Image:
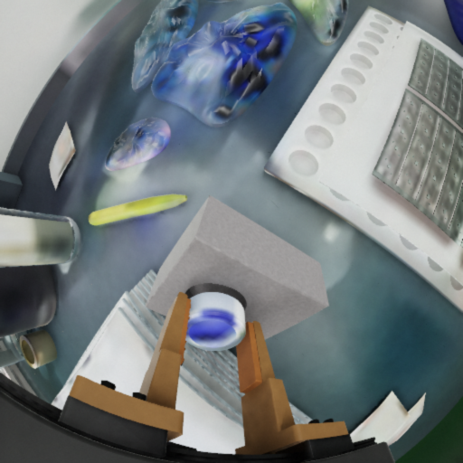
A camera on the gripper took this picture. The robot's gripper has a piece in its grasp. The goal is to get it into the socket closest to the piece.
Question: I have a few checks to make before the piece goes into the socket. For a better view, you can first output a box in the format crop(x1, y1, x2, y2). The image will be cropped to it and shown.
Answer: crop(180, 260, 290, 370)
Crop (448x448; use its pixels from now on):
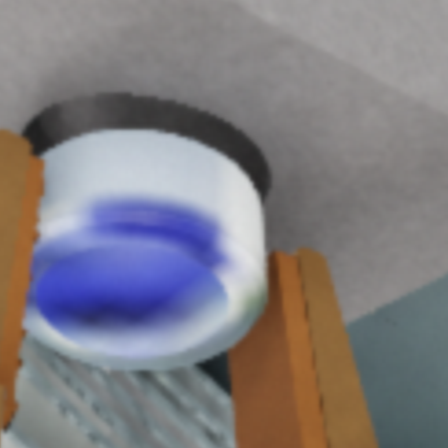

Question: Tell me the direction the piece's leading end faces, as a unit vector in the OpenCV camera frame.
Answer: [-0.01, -0.47, 0.88]

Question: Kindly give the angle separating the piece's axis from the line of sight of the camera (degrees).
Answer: 49°

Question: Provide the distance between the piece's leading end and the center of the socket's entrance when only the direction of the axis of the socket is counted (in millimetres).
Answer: 6.9 mm

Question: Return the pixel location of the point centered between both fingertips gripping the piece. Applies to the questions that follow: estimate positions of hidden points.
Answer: [144, 238]

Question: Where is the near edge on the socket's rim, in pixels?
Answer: [156, 97]

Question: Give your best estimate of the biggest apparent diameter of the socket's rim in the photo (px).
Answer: 253 px

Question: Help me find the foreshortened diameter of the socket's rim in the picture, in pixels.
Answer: 135 px

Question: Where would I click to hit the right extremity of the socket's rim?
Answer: [269, 192]

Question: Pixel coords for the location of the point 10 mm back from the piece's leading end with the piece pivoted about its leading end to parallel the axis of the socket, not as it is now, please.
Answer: [125, 289]

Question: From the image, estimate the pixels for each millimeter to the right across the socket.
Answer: 7.8

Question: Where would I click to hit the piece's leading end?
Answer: [137, 219]

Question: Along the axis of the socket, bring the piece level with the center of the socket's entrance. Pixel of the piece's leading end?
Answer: [145, 173]

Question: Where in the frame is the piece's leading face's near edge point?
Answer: [150, 130]

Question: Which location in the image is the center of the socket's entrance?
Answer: [143, 171]

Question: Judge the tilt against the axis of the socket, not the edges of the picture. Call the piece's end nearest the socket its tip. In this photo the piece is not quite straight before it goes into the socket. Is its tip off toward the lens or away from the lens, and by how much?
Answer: Away from the lens, 12°

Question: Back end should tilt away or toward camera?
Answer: away
